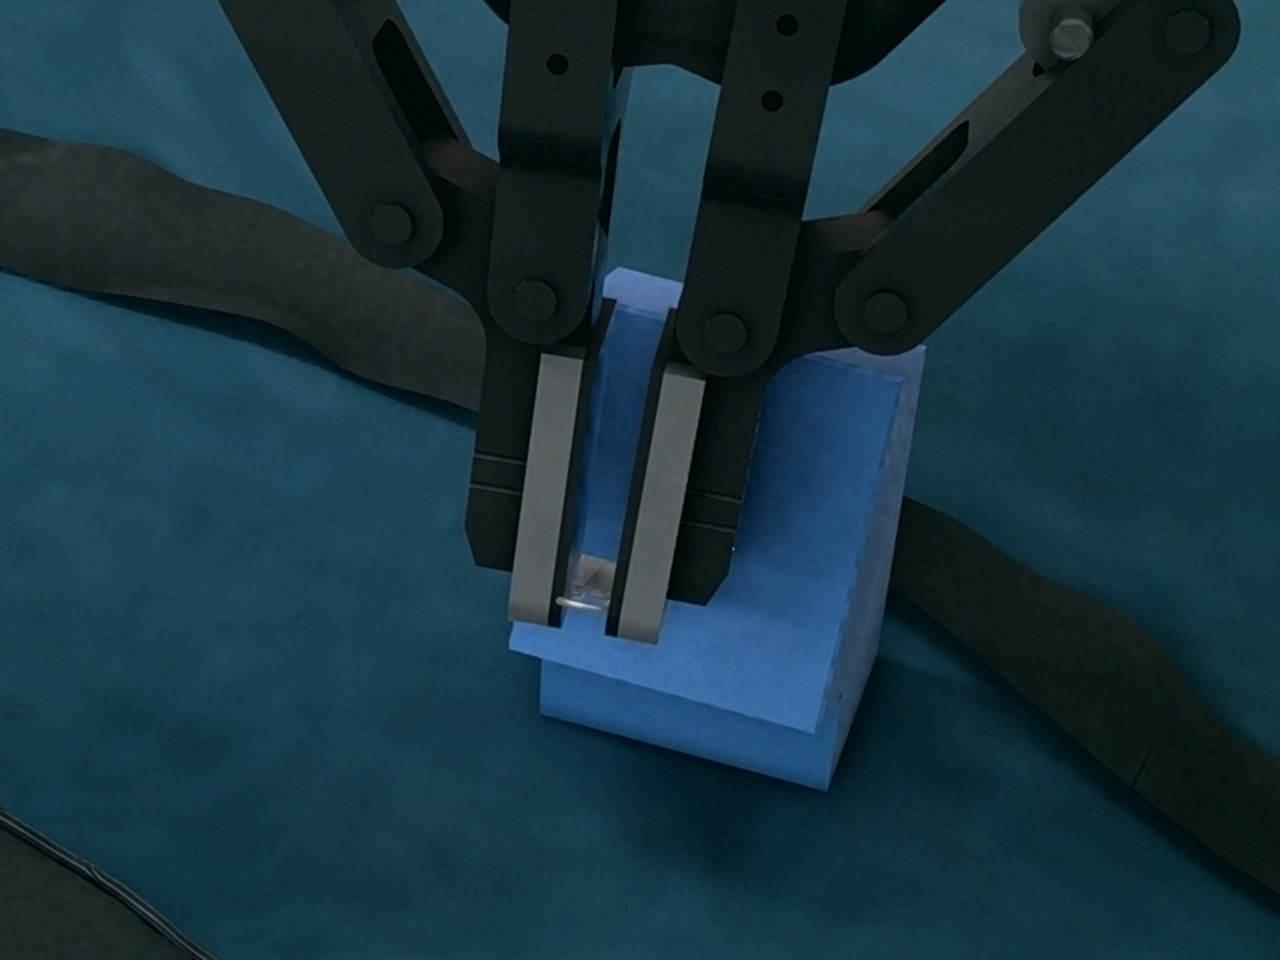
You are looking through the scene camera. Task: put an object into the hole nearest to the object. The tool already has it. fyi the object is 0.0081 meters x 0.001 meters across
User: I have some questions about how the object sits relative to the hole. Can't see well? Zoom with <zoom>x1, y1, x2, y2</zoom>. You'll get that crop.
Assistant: <zoom>490, 490, 730, 730</zoom>
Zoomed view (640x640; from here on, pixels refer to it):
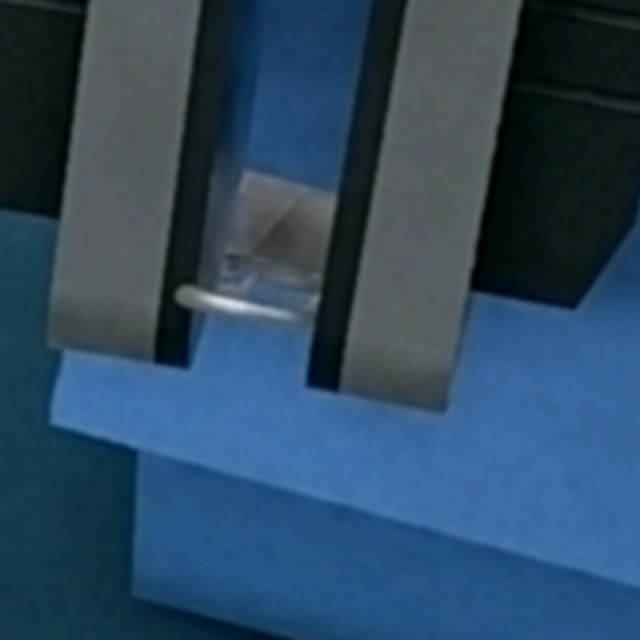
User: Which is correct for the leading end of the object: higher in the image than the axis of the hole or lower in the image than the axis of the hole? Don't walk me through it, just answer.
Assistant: Higher
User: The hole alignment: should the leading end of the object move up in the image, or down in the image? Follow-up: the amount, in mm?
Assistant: Down, 1.7 mm
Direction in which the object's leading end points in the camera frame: [0.05, -0.02, 1.00]
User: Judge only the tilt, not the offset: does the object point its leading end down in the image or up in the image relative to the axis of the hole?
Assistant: Down
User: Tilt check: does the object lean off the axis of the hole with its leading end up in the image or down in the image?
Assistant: Down
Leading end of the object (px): (291, 273)
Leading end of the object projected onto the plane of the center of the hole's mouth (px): (338, 218)
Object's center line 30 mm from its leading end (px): (249, 310)
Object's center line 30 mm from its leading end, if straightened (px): (146, 442)
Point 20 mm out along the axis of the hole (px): (252, 357)
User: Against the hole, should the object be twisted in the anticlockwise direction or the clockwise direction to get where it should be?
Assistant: clockwise
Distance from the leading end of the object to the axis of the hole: 1.7 mm
